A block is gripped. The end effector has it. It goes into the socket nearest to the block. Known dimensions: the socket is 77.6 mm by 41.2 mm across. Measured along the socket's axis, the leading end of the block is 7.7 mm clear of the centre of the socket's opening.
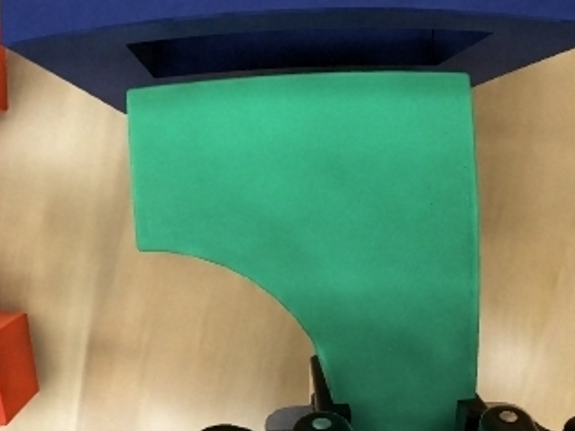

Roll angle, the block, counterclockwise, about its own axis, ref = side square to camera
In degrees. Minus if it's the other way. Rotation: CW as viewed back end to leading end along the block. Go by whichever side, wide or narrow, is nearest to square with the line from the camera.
-5

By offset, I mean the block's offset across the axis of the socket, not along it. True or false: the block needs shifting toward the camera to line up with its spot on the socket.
True

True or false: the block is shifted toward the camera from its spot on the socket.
False

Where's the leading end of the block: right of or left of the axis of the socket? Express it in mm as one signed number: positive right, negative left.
-3

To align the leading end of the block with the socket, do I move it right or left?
Right

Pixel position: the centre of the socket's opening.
[306, 50]

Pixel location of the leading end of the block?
[294, 85]

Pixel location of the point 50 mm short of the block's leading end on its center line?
[307, 288]

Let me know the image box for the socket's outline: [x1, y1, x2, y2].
[124, 32, 495, 78]

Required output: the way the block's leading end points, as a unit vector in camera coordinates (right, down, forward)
[-0.07, -0.97, -0.24]

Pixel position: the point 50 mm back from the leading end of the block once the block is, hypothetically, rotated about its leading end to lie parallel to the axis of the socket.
[307, 288]

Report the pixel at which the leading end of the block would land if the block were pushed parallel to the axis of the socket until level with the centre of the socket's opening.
[292, 55]
